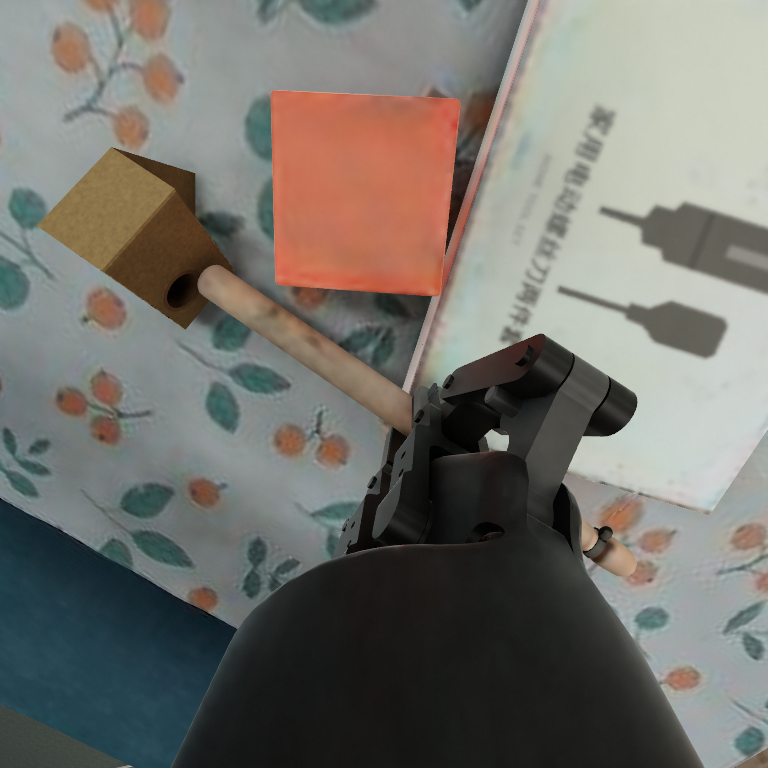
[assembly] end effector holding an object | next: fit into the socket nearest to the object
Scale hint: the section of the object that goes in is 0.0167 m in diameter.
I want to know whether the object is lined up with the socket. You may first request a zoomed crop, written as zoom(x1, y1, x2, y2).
zoom(120, 180, 330, 390)
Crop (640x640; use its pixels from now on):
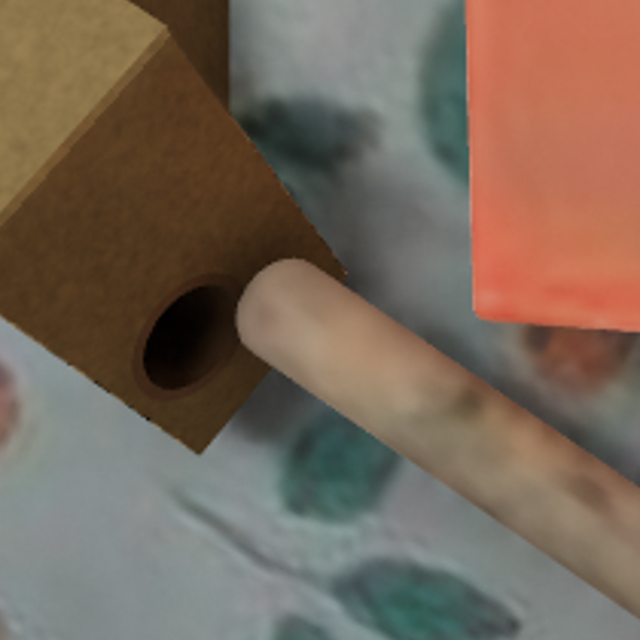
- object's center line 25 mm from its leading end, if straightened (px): [386, 377]
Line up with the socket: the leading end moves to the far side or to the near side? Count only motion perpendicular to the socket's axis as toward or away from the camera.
near side
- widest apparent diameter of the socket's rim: 121 px
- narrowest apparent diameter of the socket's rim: 75 px
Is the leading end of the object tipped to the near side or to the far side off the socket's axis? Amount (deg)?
near side, 1.5°
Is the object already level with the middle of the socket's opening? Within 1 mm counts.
no
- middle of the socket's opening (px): [192, 338]
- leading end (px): [260, 293]
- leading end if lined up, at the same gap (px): [209, 349]
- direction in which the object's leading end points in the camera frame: [-0.82, -0.56, 0.07]
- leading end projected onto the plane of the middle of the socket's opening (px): [243, 281]
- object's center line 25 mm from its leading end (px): [387, 380]
